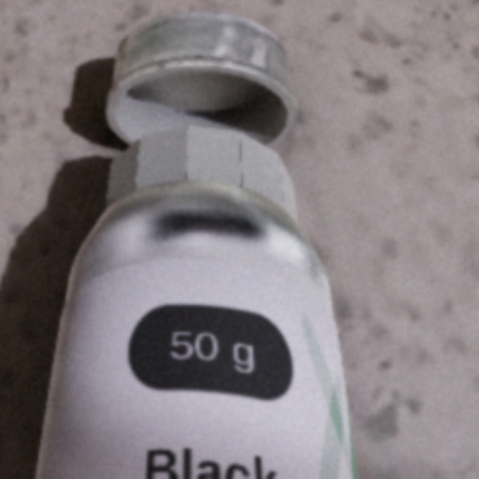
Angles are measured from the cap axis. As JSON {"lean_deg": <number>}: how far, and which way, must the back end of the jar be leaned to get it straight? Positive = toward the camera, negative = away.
{"lean_deg": -12}
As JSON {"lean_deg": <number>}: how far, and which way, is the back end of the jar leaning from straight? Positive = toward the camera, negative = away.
{"lean_deg": 12}
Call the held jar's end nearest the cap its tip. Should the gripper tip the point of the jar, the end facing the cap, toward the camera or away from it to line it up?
Toward the camera
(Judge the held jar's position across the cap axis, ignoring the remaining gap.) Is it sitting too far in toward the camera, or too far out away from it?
Too far in toward the camera
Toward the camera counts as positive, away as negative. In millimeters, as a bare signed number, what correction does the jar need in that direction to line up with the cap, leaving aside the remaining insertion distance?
-5.1
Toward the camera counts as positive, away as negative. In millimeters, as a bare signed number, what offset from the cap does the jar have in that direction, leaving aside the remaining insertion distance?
5.1
